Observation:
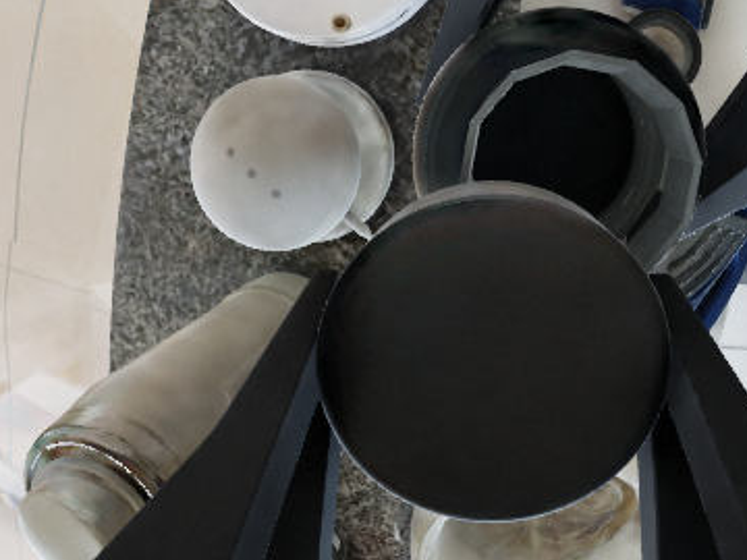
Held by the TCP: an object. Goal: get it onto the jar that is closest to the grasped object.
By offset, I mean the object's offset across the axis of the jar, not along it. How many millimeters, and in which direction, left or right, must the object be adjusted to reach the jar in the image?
15.0 mm, right

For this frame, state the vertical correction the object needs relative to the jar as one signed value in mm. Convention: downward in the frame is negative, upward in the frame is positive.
+23.2 mm
